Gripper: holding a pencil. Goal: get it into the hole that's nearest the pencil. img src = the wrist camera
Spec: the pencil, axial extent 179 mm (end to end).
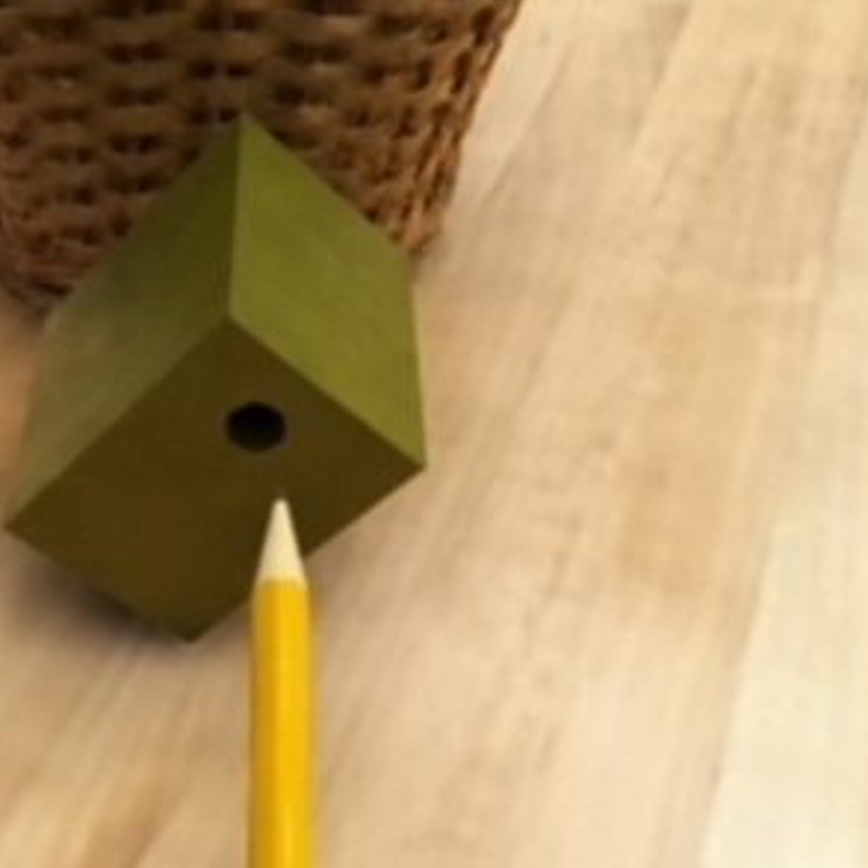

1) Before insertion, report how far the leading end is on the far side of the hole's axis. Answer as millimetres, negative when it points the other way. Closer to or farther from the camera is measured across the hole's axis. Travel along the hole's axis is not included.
-6.6
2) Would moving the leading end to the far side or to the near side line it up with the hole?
Far side
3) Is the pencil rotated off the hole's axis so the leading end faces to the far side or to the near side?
Near side
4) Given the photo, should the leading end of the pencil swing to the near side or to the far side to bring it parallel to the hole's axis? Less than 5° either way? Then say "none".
Far side
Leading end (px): (280, 487)
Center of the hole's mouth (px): (255, 427)
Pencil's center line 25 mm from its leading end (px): (279, 639)
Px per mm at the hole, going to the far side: 5.4
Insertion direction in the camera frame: [0.04, -0.76, 0.65]
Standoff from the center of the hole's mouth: 20.6 mm
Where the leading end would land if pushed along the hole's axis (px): (282, 392)
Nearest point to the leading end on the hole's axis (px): (251, 522)
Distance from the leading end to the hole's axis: 7.5 mm
